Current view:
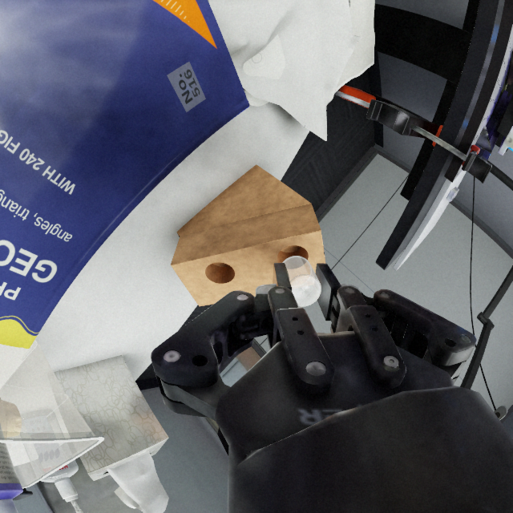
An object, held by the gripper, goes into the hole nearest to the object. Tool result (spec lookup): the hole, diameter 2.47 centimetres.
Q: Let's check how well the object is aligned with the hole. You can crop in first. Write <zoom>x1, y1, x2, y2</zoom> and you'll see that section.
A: <zoom>230, 220, 350, 340</zoom>
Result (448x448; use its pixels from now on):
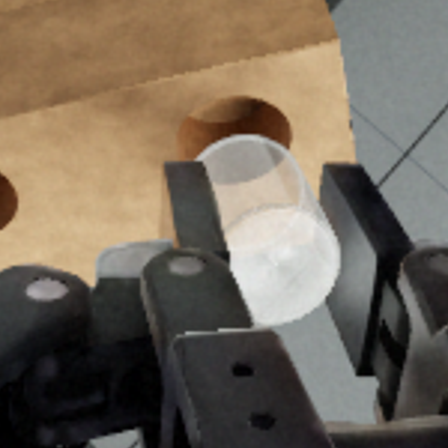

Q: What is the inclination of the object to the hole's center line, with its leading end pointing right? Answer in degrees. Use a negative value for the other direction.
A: -5

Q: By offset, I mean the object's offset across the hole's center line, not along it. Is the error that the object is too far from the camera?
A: No

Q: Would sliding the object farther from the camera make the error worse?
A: No

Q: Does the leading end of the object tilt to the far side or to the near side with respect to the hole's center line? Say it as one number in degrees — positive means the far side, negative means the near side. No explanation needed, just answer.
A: +24

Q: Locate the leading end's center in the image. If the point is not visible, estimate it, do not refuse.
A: [244, 193]

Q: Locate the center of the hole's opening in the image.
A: [233, 142]

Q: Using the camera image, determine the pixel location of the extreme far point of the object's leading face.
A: [255, 248]

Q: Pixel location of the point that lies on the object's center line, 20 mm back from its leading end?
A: [261, 233]

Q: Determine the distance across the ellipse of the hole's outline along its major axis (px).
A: 118

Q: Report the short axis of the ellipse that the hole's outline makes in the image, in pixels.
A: 87

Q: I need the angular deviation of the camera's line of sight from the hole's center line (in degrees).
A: 43

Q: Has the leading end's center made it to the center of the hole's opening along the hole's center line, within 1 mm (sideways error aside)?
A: No

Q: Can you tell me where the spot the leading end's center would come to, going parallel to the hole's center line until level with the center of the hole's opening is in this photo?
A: [233, 134]

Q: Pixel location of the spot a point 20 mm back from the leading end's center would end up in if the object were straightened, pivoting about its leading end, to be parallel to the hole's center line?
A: [256, 272]
